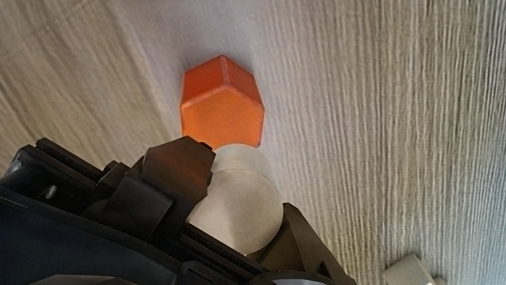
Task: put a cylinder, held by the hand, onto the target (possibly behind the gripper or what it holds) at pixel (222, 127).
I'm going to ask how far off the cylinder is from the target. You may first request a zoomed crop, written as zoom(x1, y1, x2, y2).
zoom(80, 0, 350, 270)
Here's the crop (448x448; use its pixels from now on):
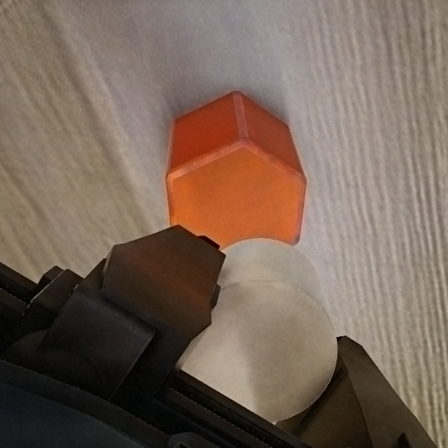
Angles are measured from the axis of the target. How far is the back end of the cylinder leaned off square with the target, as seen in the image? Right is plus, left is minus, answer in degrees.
-3°
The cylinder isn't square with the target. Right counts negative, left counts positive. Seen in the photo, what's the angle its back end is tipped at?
3°
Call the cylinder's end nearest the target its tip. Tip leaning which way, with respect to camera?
Away from the camera.
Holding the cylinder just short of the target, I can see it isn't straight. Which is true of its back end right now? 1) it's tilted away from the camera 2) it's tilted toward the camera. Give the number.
2
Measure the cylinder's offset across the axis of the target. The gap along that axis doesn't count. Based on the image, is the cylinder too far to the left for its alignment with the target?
No
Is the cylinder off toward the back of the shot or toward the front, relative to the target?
Toward the back
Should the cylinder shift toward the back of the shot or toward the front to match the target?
Toward the front
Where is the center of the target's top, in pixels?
x=236, y=211
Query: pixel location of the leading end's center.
x=260, y=298
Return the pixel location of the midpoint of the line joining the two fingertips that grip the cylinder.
x=250, y=336
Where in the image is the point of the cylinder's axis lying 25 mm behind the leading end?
x=261, y=343
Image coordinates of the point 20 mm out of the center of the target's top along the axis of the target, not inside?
x=240, y=250
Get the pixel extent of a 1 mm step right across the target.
3.6
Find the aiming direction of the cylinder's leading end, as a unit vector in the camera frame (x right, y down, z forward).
[-0.05, -0.24, 0.97]
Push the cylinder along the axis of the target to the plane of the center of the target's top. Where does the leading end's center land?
x=249, y=219
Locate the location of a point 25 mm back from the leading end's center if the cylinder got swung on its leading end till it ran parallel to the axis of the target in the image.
x=270, y=376
